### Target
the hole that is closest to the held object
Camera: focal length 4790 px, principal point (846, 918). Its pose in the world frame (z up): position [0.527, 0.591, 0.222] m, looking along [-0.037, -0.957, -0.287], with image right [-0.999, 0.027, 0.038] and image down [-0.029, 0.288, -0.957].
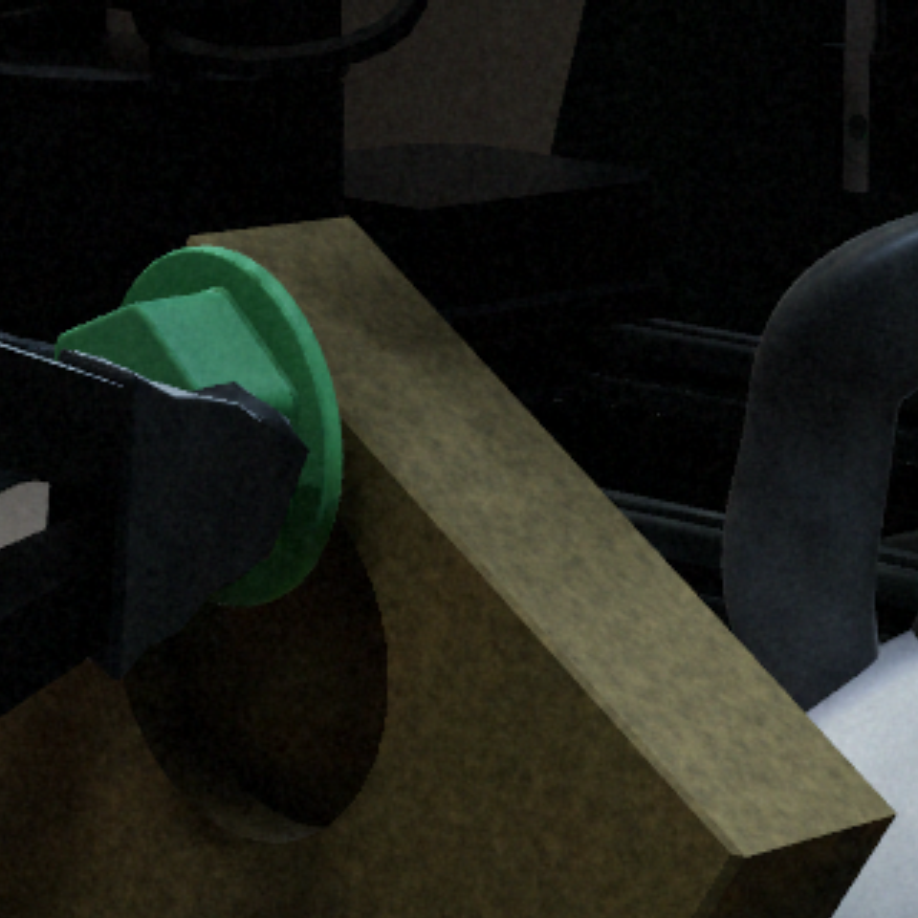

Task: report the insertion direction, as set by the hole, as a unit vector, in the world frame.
[-0.66, -0.75, 0.00]

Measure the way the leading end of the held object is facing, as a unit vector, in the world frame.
[-0.72, -0.69, 0.02]

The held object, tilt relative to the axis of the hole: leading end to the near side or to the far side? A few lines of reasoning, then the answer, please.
If it were straight, the held object would be seen about 48° from end-on
It's seen about 53° from end-on
Its tail end leans 53 - 48 = 5° to the far side, so its leading end points to the near side
=> Near side

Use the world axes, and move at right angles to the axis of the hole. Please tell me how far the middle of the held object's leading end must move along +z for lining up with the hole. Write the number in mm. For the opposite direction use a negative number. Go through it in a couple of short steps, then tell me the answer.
Move toward the bottom of the picture ≈ 21.2 mm, along [-0.21, 0.19, -0.96]
Move to the far side ≈ 8.9 mm, along [0.72, -0.64, -0.29]
z: 21.2 × -0.96 + 8.9 × -0.29 = -22.9 mm
=> -22.9

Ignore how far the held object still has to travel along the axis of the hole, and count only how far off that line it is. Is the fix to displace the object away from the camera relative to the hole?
Yes

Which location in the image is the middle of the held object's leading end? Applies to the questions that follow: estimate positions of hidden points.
(230, 425)

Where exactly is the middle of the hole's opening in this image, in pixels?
(247, 646)

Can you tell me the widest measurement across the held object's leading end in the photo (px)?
363 px

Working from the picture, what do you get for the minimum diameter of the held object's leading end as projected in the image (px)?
218 px

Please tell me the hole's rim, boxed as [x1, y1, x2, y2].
[114, 449, 388, 842]

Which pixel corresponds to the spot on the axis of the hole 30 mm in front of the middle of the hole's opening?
(11, 696)

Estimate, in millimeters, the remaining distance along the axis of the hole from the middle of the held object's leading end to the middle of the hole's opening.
4.6 mm

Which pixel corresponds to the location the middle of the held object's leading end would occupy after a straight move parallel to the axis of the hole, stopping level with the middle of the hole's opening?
(265, 420)
